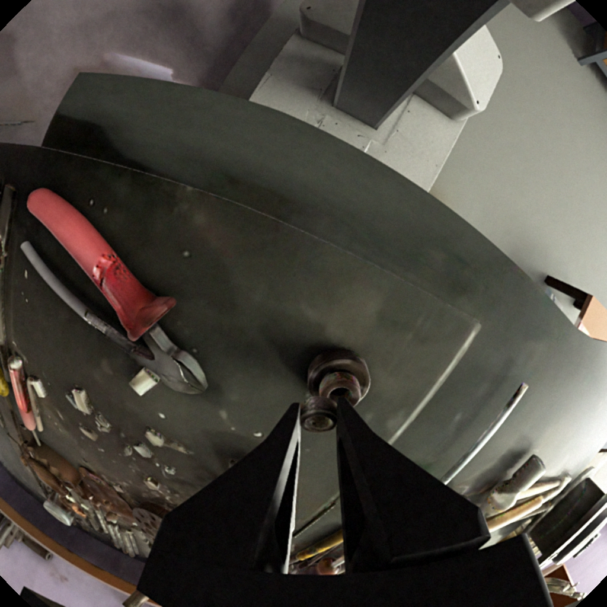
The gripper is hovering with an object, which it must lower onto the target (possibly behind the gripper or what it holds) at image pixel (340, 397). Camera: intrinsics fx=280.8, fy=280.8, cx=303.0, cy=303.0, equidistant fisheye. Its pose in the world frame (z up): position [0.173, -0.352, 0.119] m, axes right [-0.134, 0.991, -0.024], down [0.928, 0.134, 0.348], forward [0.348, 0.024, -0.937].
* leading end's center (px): (318, 406)
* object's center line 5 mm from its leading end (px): (318, 416)
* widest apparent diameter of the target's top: 41 px
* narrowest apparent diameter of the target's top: 31 px
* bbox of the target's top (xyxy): [319, 381, 361, 412]
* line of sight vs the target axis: 40 degrees
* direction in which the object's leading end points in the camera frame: [0.04, -0.53, 0.85]
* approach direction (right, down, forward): [0.02, -0.35, 0.94]
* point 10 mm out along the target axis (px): (342, 412)
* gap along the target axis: 9.4 mm
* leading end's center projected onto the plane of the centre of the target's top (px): (317, 393)
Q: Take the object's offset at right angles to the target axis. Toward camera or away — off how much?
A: 3.9 mm toward the camera.
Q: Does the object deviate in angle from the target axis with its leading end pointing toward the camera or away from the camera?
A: toward
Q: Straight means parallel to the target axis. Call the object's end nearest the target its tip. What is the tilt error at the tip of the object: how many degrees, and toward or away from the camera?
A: 11° toward the camera
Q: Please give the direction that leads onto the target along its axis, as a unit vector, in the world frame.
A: [0.00, 0.00, -1.00]
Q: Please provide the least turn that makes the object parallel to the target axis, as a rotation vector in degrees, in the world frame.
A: [1, -12, 0]
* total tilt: 12 degrees
